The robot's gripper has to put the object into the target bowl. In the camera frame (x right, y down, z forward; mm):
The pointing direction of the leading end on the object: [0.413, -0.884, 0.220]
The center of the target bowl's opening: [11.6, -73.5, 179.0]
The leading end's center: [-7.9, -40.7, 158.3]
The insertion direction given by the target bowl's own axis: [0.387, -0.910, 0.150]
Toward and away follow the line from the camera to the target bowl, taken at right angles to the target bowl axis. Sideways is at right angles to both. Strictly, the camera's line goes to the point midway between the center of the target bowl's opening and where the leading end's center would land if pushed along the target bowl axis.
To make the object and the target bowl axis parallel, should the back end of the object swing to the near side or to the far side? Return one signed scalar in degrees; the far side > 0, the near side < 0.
3.8
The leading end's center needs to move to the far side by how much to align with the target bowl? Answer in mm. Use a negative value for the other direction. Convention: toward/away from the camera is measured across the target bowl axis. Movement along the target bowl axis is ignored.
14.0
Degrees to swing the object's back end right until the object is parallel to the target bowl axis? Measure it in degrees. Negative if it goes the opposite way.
2.5
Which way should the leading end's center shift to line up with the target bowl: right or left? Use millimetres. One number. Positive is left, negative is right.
-6.9
